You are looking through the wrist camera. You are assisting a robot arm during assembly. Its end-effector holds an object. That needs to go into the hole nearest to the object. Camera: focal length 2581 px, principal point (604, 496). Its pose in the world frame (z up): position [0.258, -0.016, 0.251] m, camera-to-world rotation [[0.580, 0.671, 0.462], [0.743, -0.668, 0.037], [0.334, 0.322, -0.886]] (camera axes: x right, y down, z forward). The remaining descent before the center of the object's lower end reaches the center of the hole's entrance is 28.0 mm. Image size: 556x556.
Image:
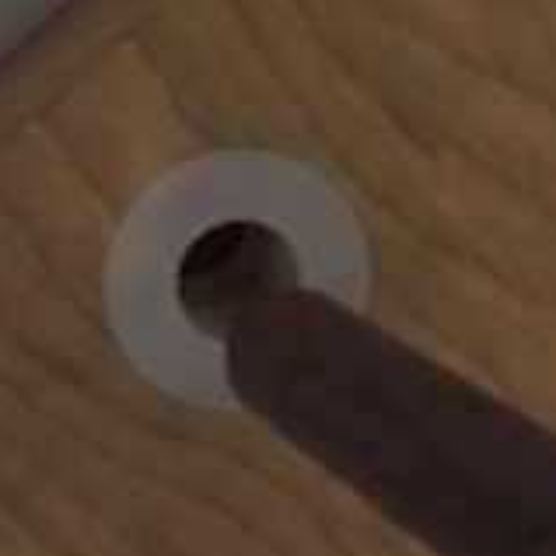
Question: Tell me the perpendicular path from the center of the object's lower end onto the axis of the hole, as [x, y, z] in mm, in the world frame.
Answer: [3.5, 0.8, 0.0]

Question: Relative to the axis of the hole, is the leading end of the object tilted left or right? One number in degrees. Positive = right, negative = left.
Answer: -6

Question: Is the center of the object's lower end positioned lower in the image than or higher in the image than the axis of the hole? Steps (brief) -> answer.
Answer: Leading end at (276, 345), hole at (239, 282)
Gap along the axis ≈ 28.0 mm
Pushed straight in, it lands at (206, 260)
Its miss has a component of 24.6 px up in the image
Scale that way ≈ 10.89 px/mm
Offset = 24.6 / 10.89 = 2.3 mm
=> higher

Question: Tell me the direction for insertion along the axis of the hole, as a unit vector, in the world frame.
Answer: [0.00, 0.00, -1.00]

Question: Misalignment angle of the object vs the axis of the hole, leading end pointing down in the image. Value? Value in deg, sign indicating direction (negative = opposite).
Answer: 2

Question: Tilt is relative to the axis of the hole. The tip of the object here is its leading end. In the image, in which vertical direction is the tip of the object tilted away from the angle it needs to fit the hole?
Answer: Down

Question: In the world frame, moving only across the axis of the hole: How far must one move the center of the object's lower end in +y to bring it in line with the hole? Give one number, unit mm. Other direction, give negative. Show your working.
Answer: Move right ≈ 2.8 mm, along [0.62, 0.79, 0.00]
Move down in the image ≈ 2.3 mm, along [0.79, -0.62, 0.00]
y: 2.8 × 0.79 + 2.3 × -0.62 = 0.8 mm
=> 0.8

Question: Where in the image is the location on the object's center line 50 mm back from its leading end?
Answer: (532, 520)

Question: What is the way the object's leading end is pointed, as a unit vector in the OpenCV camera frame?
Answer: [-0.43, -0.27, 0.86]
